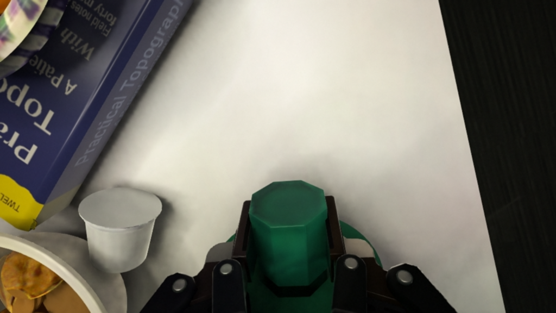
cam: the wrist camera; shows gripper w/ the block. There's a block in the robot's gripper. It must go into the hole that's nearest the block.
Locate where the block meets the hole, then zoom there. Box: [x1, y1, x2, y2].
[220, 153, 380, 313]
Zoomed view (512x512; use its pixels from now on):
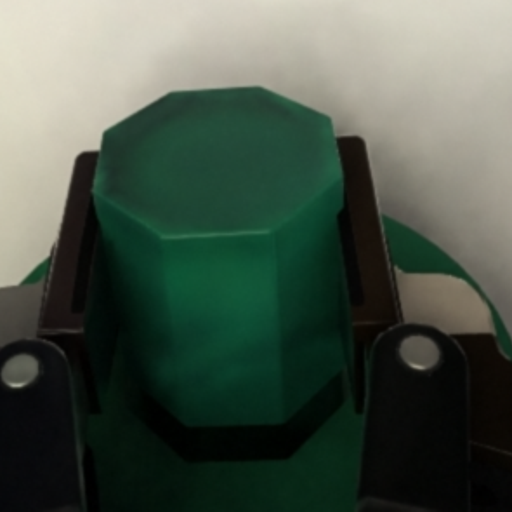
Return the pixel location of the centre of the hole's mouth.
(233, 361)
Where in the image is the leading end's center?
(233, 335)
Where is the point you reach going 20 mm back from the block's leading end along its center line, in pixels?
(223, 247)
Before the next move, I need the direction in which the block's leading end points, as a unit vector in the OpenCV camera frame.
[0.10, 0.89, 0.45]
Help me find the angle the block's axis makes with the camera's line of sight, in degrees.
43 deg
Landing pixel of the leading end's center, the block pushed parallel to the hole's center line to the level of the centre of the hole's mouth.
(234, 347)
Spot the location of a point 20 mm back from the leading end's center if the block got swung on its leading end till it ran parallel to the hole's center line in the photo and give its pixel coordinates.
(223, 248)
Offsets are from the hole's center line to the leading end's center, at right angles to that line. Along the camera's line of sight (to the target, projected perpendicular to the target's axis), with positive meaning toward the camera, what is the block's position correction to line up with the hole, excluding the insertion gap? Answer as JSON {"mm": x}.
{"mm": 2.9}
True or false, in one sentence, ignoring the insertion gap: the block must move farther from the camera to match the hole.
False, it must not move farther from the camera.
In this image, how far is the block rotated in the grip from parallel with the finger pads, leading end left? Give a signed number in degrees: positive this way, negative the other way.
-1
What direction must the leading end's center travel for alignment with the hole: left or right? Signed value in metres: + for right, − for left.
-0.0004
